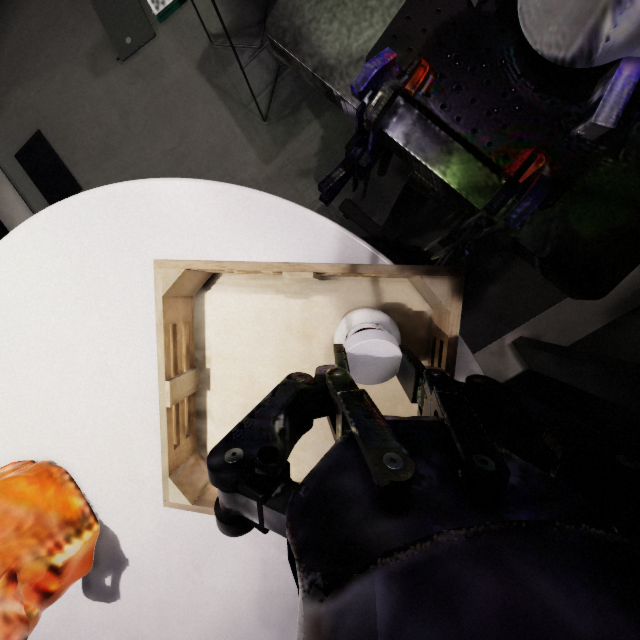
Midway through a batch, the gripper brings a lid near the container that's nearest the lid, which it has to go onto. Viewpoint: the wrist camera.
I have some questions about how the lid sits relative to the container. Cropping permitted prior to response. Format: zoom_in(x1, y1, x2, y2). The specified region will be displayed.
zoom_in(330, 280, 430, 380)
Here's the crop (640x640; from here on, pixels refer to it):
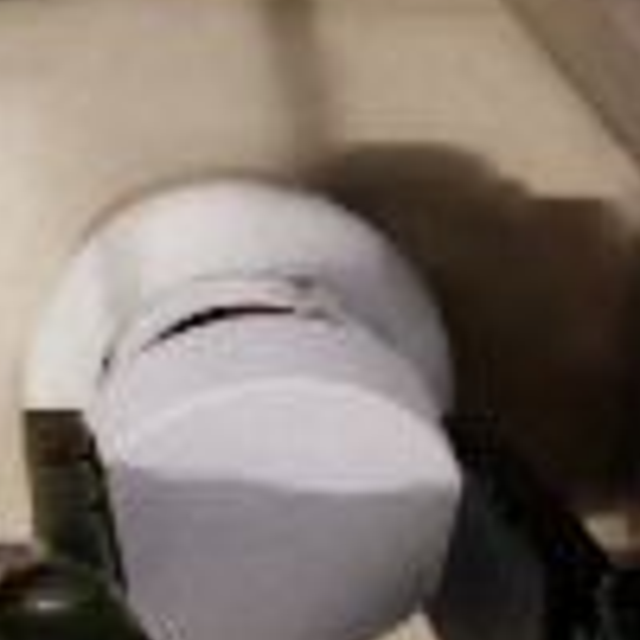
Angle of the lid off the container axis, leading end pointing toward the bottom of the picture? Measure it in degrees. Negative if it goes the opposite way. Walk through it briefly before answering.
Leading end at [253, 466]
10 mm back along its center line: [269, 529]
If it were straight, that would be at [259, 490]
The difference has a component of 41.2 px toward the bottom of the picture
At about 9.59 px/mm, that's 41.2 / 9.59 = 4.3 mm
Its back end leans asin(4.3 / 10) = 25° that way, so its leading end points toward the top of the picture
Answer: -25
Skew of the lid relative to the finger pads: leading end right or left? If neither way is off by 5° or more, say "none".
none
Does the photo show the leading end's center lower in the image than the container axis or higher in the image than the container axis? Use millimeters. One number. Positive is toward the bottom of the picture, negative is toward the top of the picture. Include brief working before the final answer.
Leading end at [253, 466], container at [246, 437]
Gap along the axis ≈ 12.6 mm
Pushed straight on, it lands at [246, 440]
Its miss has a component of 2.5 px toward the bottom of the picture
Scale that way ≈ 8.47 px/mm
Offset = 2.5 / 8.47 = 0.3 mm
Answer: 0.3
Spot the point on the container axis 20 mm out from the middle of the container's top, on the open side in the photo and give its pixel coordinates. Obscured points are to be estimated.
[258, 481]
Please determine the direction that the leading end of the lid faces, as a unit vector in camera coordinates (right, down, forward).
[0.01, -0.53, 0.85]
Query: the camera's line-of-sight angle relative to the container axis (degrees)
13
